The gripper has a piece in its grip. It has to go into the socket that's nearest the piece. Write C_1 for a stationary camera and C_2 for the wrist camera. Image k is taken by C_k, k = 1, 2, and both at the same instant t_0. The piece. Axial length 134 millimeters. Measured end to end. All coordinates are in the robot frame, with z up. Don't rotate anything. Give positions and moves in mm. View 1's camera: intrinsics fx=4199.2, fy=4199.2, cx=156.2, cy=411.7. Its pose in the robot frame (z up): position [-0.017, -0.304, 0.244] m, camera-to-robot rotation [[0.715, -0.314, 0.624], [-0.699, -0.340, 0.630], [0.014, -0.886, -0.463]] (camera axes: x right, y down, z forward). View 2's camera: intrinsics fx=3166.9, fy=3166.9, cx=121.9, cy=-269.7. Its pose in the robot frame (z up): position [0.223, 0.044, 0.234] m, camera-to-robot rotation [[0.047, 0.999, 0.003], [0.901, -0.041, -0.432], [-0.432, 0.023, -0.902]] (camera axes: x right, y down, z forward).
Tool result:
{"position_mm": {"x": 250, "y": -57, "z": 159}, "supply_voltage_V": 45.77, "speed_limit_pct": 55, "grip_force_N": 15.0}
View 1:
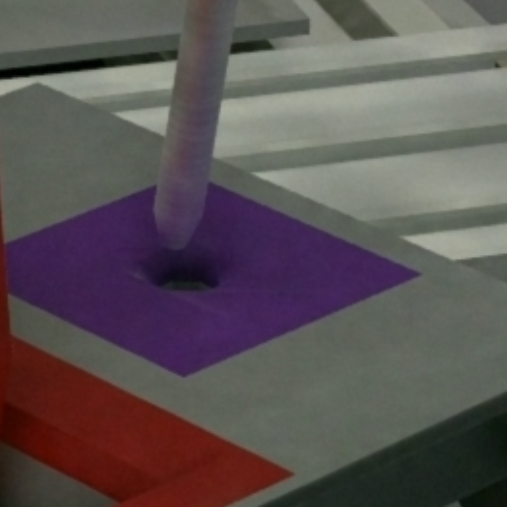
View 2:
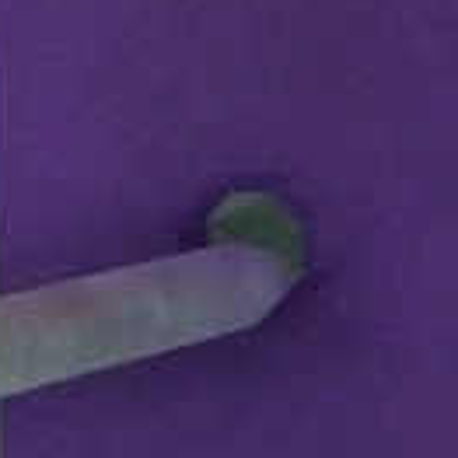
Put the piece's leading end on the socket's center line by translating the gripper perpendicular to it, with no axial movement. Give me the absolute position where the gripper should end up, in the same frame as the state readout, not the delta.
{"x": 249, "y": -60, "z": 159}
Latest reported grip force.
15.0 N
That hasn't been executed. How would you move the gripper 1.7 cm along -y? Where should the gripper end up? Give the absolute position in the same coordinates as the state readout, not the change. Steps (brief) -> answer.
Now at {"x": 250, "y": -57, "z": 159}
Move by {"x": 0, "y": -17, "z": 0}
x: 250 + 0 = 250
y: -57 - 17 = -74
z: 159 + 0 = 159
Answer: {"x": 250, "y": -74, "z": 159}
